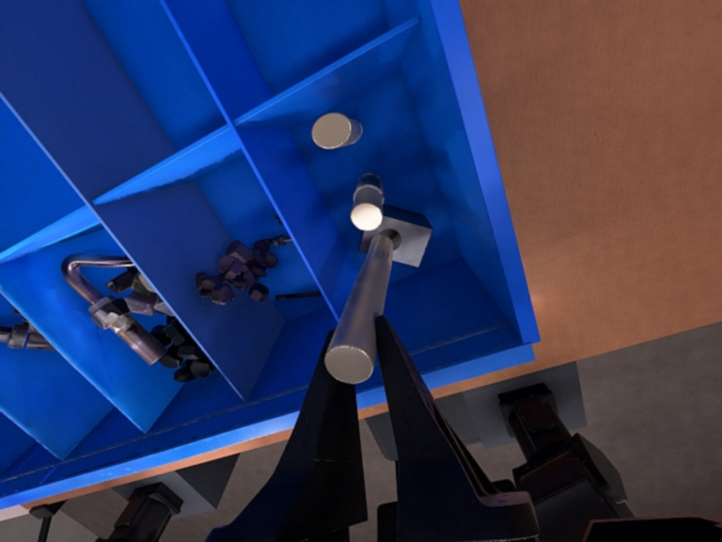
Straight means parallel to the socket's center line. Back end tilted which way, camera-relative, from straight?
Toward the camera.
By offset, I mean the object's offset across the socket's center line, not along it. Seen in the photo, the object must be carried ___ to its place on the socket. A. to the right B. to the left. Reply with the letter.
A
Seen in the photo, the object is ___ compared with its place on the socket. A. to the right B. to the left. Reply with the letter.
B
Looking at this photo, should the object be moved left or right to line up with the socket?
It should be moved right.
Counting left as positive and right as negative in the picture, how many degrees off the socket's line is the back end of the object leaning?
6°
